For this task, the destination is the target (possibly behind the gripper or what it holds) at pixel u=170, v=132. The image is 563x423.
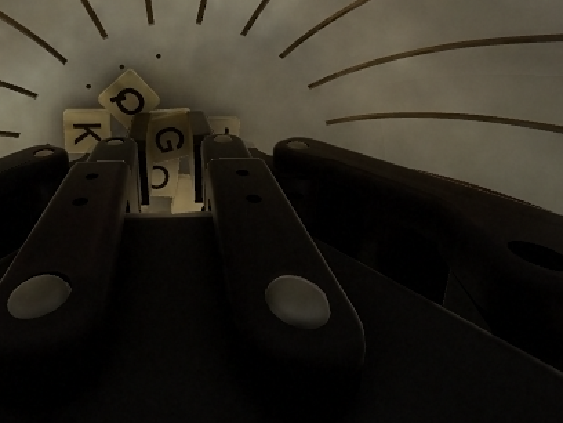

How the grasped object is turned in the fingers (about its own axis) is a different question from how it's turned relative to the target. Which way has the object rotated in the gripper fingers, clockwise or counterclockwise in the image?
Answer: Counterclockwise
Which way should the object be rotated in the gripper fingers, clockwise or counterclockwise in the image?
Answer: Clockwise
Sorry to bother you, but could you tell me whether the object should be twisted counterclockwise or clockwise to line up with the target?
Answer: Clockwise
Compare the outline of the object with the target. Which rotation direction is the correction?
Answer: Clockwise
